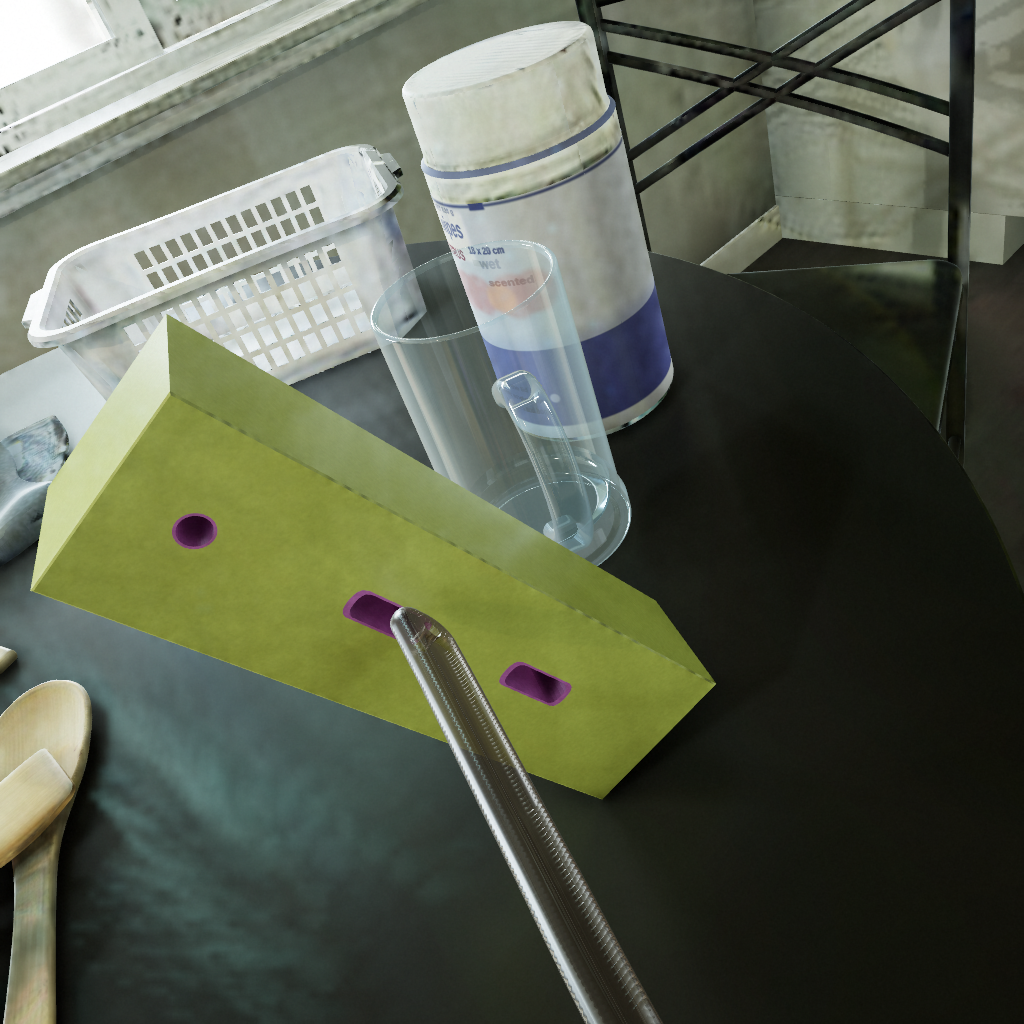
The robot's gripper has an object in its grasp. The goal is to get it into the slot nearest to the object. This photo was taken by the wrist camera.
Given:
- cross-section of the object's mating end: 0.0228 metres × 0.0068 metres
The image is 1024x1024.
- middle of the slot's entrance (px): (388, 618)
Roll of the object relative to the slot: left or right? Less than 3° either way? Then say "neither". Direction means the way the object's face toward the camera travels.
neither
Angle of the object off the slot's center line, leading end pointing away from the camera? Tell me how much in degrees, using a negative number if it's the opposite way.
1
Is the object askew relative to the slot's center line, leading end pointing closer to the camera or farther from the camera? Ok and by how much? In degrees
farther, 1°
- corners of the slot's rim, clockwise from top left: (364, 591), (430, 621), (411, 643), (345, 614)
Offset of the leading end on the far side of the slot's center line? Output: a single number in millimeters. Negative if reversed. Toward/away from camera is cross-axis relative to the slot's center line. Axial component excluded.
-0.8
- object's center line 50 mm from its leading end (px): (471, 727)
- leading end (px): (414, 616)
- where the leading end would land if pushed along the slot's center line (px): (410, 607)
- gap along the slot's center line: 4.5 mm
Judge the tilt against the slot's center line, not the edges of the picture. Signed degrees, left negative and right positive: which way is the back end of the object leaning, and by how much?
+4°
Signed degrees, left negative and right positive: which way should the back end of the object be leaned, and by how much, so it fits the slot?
-4°
